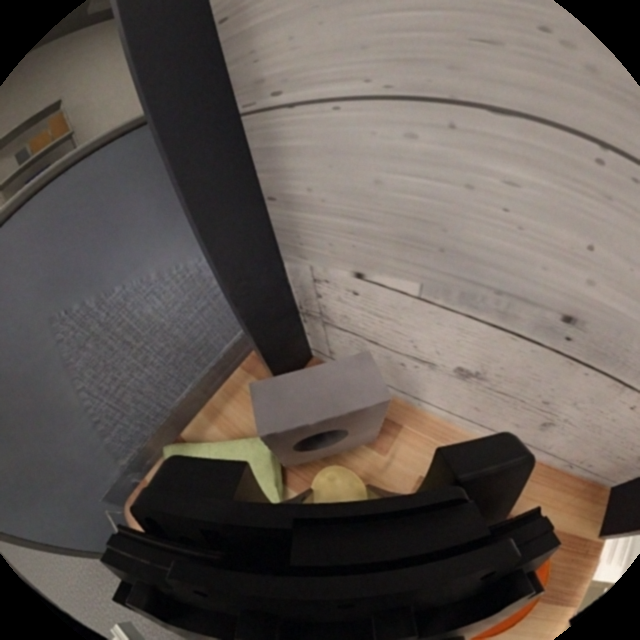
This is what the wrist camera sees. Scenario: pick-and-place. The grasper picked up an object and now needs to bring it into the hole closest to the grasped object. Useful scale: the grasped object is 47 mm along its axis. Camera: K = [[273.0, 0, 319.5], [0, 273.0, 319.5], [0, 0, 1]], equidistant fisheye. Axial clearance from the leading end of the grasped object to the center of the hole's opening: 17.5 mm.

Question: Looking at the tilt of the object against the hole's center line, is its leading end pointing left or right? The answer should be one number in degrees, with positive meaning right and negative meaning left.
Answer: -0.1
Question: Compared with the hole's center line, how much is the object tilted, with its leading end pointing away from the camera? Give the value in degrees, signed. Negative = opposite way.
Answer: -6.4
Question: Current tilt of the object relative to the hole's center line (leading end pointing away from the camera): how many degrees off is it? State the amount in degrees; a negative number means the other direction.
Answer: -6.4
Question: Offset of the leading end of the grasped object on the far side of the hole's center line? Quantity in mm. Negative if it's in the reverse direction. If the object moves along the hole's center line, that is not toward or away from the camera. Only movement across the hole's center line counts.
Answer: -3
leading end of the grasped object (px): [328, 466]
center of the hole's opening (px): [321, 441]
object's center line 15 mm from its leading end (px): [336, 490]
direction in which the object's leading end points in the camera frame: [-0.29, -0.77, 0.57]
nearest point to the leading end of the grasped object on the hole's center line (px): [329, 467]
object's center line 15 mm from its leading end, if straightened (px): [336, 489]
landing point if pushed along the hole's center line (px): [320, 440]
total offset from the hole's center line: 3 mm
